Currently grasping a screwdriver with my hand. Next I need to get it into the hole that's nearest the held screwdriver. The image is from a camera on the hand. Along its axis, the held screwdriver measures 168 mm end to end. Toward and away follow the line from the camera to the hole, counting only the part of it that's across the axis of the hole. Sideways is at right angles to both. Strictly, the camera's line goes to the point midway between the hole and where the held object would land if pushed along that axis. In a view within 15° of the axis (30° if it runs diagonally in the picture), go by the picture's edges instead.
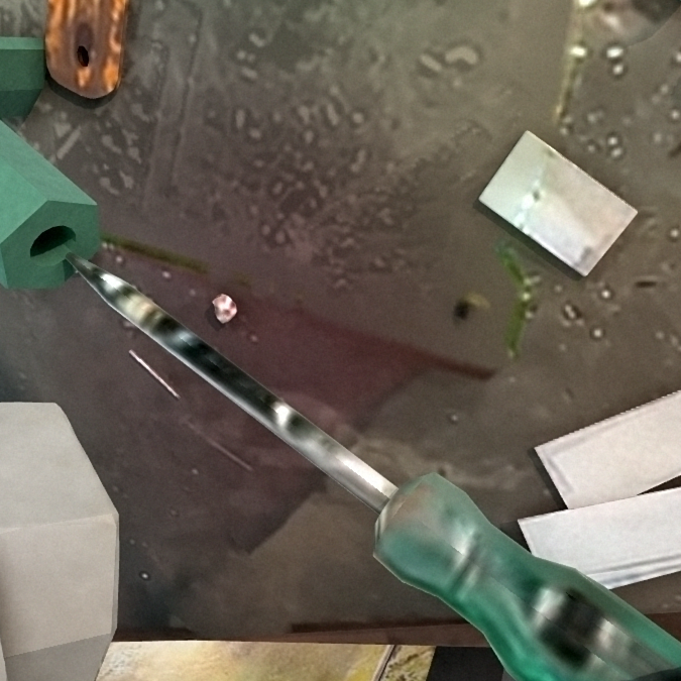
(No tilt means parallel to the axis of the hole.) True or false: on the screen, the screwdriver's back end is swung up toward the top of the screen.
True
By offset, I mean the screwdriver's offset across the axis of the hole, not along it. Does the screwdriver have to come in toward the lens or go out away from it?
in
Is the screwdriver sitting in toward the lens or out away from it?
out
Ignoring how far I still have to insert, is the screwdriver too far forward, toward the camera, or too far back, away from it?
It's too far back.
